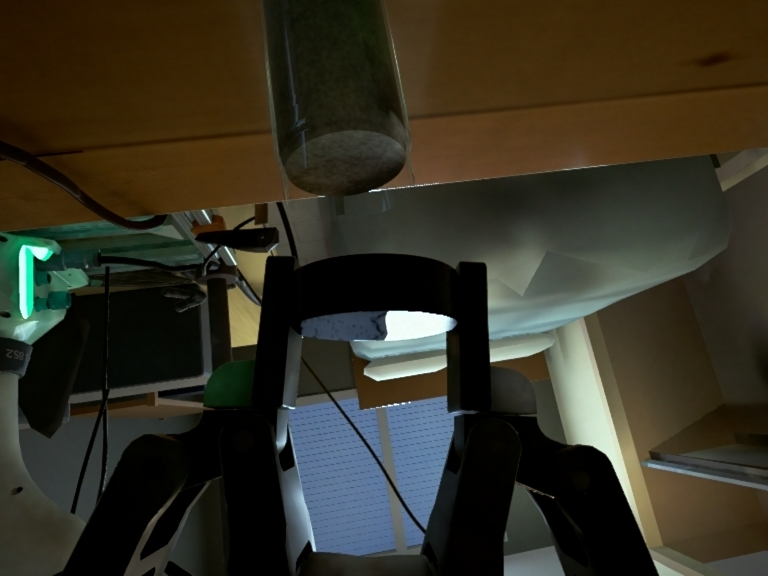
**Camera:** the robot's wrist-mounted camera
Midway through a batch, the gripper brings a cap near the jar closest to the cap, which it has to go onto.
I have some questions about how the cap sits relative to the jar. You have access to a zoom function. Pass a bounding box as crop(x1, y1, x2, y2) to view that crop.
crop(160, 0, 490, 330)
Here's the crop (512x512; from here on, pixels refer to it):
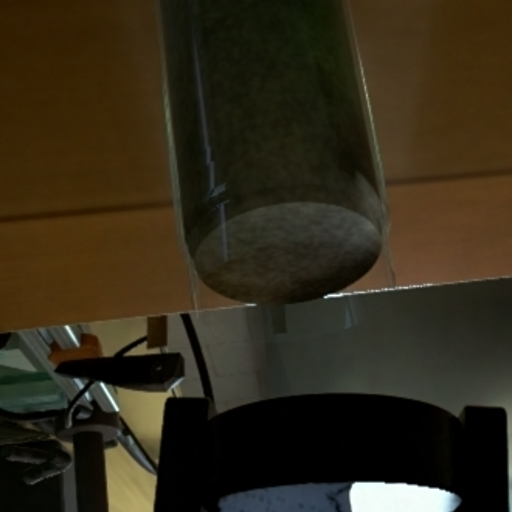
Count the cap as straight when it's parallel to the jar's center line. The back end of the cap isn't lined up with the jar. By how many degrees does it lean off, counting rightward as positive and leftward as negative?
-7°
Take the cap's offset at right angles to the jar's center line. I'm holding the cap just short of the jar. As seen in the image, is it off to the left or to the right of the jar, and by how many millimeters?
To the right, 3 mm
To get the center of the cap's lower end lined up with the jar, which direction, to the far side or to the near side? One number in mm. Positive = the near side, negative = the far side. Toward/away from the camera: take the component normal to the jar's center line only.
-7
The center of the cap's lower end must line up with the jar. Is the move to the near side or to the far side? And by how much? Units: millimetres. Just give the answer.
Far side, 7 mm
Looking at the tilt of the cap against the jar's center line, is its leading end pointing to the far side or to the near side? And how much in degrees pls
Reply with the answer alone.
0°
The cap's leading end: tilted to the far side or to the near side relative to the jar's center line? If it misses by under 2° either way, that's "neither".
neither
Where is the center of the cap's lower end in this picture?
(331, 435)
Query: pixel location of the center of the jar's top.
(289, 259)
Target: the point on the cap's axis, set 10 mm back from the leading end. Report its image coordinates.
(333, 492)
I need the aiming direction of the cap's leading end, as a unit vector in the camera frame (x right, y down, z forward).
[-0.03, -0.96, 0.26]
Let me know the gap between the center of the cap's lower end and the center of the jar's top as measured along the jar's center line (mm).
39 mm
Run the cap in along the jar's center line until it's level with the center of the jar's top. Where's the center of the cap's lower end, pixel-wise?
(301, 239)
